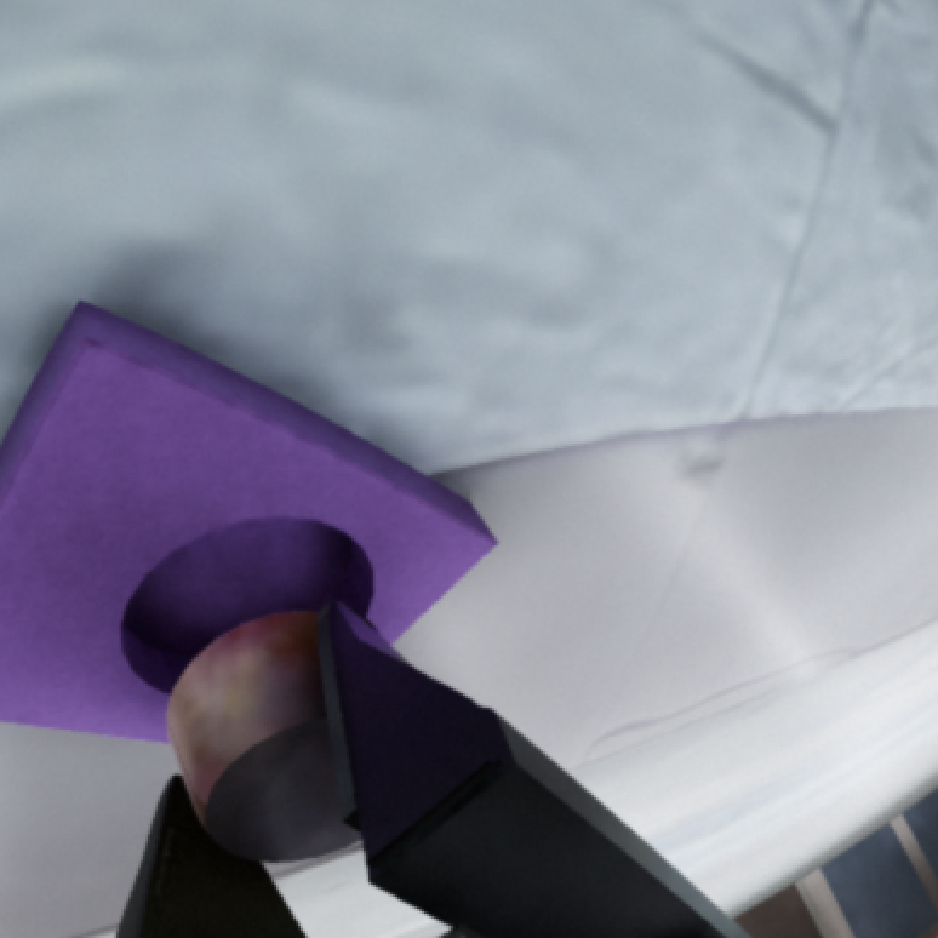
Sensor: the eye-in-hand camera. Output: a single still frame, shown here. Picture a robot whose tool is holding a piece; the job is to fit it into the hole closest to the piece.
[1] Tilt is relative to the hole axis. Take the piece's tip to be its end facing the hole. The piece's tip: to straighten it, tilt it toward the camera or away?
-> Toward, by 10°.
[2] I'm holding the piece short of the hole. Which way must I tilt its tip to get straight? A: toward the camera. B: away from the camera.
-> A
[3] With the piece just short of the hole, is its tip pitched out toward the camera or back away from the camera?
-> Back away from the camera
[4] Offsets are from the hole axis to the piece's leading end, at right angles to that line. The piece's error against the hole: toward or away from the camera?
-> Away
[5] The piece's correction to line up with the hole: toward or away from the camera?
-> Toward
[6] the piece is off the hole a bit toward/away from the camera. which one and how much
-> away, 20 mm
